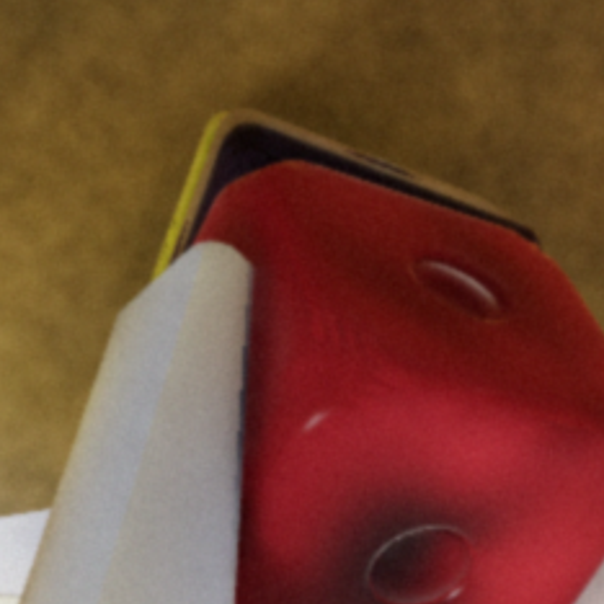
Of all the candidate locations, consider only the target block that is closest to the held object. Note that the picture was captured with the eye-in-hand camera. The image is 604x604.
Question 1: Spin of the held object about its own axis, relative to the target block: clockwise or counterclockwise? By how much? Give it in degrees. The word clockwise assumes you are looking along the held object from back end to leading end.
clockwise, 2 degrees
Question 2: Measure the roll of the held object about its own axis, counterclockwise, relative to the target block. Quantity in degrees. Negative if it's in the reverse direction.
-2
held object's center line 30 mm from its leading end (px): [412, 546]
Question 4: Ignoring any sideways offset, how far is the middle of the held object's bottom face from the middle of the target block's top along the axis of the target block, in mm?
Can't tell exactly when looking along the axis: probably 5 to 22 mm. A side view would help.
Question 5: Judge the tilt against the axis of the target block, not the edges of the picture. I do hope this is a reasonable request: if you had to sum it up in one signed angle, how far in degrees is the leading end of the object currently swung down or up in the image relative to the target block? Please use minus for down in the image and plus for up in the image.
+25°
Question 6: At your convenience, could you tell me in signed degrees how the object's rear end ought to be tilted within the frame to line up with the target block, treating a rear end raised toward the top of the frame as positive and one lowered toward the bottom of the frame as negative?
+25°
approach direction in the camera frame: [-0.13, -0.21, 0.97]
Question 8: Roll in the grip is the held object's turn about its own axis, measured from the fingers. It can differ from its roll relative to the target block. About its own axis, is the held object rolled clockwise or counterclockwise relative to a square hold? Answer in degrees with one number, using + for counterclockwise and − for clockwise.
-2
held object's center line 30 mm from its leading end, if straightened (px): [352, 401]
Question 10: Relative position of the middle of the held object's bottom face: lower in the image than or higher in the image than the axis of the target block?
higher
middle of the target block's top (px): [336, 342]
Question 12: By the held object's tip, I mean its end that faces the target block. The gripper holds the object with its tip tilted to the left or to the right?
The tip is tilted to the left.
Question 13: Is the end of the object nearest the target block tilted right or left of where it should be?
left
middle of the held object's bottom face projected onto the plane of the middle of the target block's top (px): [317, 308]
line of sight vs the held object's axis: 38 degrees
